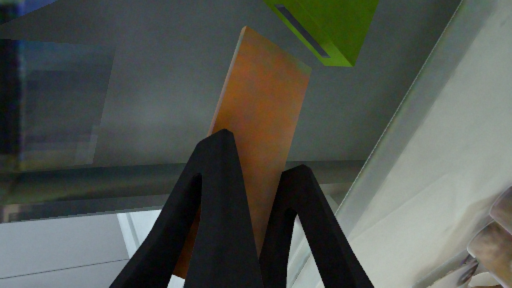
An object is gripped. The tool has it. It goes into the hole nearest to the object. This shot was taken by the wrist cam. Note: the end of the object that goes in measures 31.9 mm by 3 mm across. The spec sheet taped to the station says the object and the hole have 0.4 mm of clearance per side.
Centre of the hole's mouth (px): (304, 33)
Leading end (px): (278, 48)
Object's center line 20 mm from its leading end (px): (264, 97)
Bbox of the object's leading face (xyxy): [242, 25, 312, 69]
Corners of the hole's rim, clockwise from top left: (276, 7), (284, 6), (328, 55), (321, 55)
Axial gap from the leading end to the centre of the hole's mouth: 11 mm
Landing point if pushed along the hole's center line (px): (289, 23)
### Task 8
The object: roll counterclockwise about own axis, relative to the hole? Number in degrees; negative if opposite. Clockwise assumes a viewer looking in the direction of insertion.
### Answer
+16.5
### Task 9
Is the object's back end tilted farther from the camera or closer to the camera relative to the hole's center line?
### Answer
Closer
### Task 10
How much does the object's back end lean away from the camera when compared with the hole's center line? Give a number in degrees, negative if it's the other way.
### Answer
-5.6
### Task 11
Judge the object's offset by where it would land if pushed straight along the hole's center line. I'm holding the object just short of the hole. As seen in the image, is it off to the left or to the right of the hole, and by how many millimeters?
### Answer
To the left, 7 mm
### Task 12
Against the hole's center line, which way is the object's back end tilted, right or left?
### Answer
Right
